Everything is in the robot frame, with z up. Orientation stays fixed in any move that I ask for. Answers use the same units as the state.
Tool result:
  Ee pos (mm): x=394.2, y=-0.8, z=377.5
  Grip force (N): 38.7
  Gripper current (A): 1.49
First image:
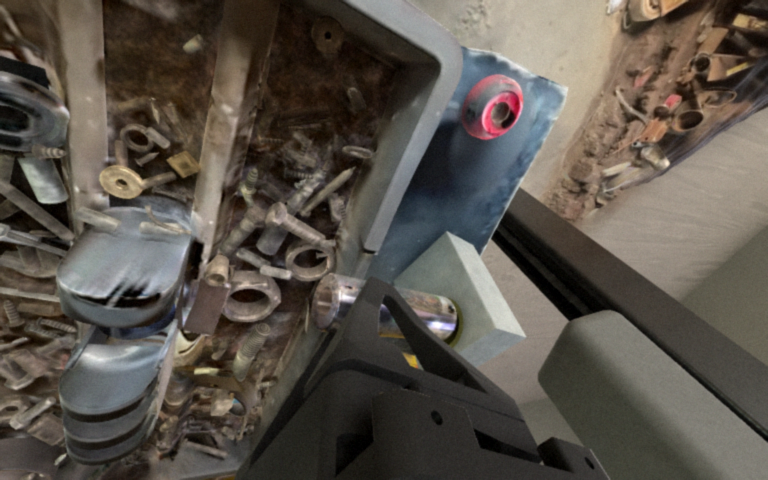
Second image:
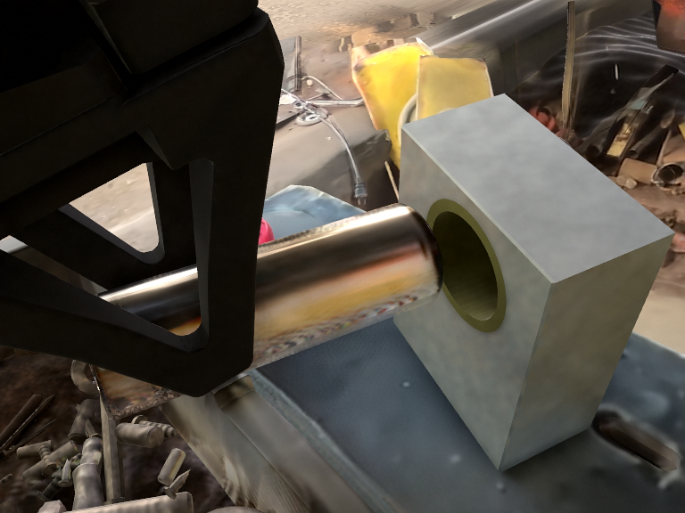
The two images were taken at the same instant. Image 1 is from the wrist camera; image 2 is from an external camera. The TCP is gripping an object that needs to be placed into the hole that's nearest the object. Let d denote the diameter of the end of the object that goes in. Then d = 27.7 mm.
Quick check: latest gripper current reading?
1.49 A
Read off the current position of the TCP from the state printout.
x=394.2, y=-0.8, z=377.5
